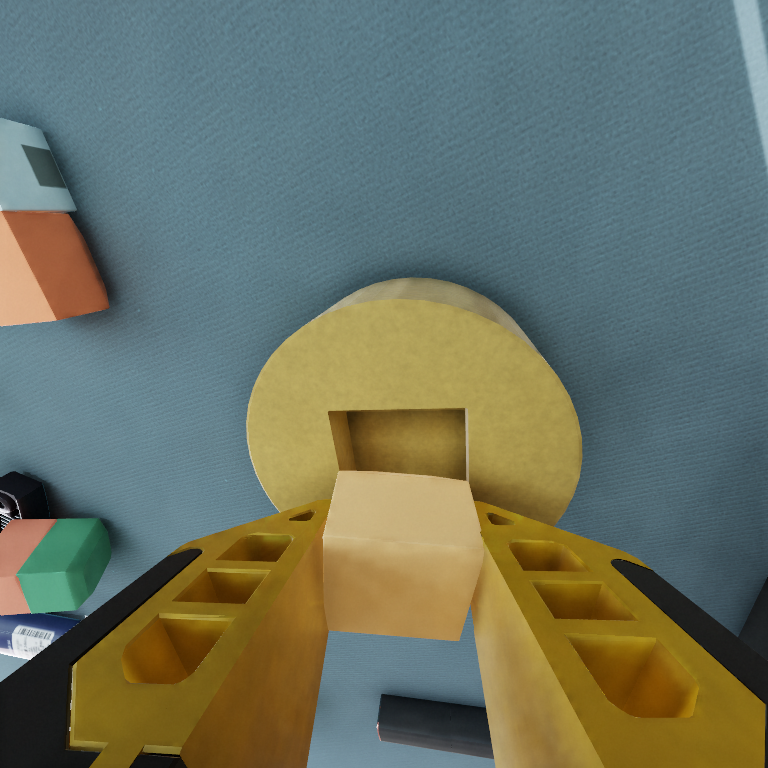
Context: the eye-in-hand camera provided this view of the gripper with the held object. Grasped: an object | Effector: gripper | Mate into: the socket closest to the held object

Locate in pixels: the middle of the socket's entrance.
(401, 467)
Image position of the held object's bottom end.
(397, 508)
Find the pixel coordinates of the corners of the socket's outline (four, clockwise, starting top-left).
(327, 410), (468, 407), (469, 519), (348, 514)
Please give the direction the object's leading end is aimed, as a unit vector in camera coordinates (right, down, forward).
[0.04, -0.44, 0.90]
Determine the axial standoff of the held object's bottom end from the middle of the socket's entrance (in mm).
5.5 mm
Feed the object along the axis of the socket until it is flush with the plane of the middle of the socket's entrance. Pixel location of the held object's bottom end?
(400, 494)
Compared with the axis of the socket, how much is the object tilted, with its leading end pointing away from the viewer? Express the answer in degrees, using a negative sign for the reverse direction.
-1
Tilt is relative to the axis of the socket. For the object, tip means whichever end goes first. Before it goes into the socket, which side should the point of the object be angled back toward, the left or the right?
It should be angled back toward the right.
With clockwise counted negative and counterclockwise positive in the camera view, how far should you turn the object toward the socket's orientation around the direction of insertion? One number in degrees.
+11°
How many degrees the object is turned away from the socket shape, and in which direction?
11° clockwise
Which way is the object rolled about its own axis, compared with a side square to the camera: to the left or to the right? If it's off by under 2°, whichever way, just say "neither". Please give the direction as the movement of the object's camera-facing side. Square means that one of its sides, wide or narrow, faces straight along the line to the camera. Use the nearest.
right
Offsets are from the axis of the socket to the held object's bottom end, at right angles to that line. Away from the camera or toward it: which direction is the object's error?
Away from the camera.
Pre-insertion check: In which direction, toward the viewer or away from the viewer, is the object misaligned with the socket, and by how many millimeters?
Away from the viewer, 10.0 mm
